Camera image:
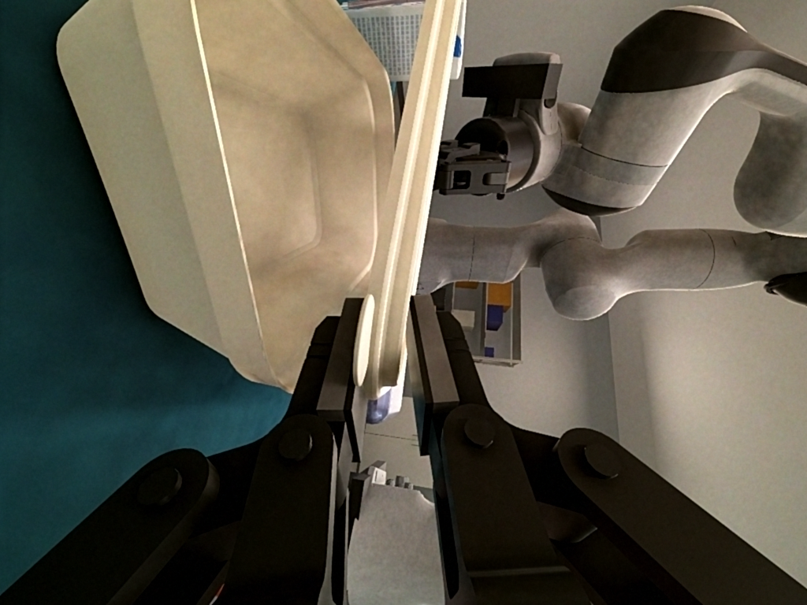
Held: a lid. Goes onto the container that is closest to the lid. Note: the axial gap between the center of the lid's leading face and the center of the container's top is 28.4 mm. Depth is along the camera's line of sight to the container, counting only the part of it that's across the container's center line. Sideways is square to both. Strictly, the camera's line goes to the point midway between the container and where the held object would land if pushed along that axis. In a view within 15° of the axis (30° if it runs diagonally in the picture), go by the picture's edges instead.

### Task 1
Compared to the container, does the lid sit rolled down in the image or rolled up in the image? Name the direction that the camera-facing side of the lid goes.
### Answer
Down
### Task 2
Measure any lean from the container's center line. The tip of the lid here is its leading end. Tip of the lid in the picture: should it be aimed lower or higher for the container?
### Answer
lower
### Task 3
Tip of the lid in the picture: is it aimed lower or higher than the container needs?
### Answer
higher
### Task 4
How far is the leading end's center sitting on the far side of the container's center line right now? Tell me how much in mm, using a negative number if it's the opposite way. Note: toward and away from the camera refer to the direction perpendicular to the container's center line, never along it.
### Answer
-7.1
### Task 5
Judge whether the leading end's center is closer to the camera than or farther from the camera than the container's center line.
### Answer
Closer
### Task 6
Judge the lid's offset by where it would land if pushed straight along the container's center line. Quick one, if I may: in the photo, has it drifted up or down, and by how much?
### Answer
Up, 3.1 mm
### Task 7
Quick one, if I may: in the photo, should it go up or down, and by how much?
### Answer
Down, 3.1 mm
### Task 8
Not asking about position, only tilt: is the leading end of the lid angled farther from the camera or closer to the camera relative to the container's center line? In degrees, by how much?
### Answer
4 deg closer
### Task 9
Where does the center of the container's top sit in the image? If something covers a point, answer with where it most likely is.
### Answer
(358, 193)
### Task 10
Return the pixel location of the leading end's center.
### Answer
(412, 188)
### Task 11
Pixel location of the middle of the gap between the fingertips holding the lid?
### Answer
(387, 335)
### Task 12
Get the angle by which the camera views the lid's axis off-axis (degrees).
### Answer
86
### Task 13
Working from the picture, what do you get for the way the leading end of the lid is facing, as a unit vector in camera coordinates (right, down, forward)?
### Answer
[-0.99, -0.16, 0.04]
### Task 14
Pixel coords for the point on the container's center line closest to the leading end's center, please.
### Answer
(414, 195)
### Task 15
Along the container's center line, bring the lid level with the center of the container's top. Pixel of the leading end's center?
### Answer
(354, 186)
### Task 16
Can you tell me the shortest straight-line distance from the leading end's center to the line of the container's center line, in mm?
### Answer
7.8
